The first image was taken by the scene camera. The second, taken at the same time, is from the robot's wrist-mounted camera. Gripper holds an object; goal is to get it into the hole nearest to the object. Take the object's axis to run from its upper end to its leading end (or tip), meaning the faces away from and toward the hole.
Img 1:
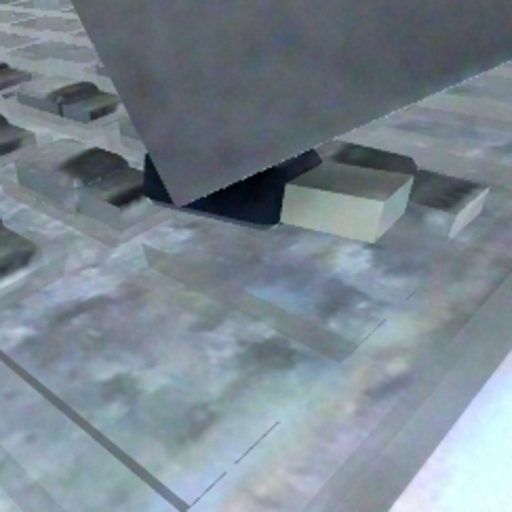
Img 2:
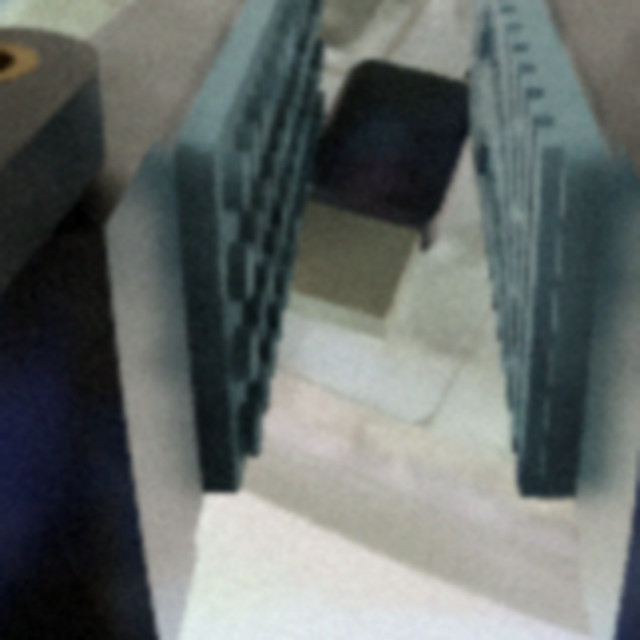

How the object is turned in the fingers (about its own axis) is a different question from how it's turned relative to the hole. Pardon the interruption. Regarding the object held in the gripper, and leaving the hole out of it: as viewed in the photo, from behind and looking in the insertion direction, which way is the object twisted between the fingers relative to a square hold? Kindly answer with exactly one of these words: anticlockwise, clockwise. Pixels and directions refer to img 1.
clockwise
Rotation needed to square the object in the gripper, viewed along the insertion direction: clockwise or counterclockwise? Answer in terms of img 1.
Counterclockwise
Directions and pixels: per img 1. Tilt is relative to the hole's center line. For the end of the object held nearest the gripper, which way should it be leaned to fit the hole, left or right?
left
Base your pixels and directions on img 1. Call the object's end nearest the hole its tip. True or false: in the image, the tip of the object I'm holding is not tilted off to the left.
False
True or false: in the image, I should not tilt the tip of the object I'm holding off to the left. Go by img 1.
True
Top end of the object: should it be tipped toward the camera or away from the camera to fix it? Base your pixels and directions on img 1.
toward
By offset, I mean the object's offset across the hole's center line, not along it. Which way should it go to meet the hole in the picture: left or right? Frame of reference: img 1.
Right
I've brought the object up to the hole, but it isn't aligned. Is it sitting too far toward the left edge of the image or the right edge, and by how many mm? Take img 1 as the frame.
The left edge, 2 mm
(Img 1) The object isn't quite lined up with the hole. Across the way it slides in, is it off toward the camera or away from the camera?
toward
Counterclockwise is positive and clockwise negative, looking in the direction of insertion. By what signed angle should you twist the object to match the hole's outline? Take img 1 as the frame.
-9.4°
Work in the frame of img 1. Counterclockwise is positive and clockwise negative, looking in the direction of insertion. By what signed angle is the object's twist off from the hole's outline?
+9.4°
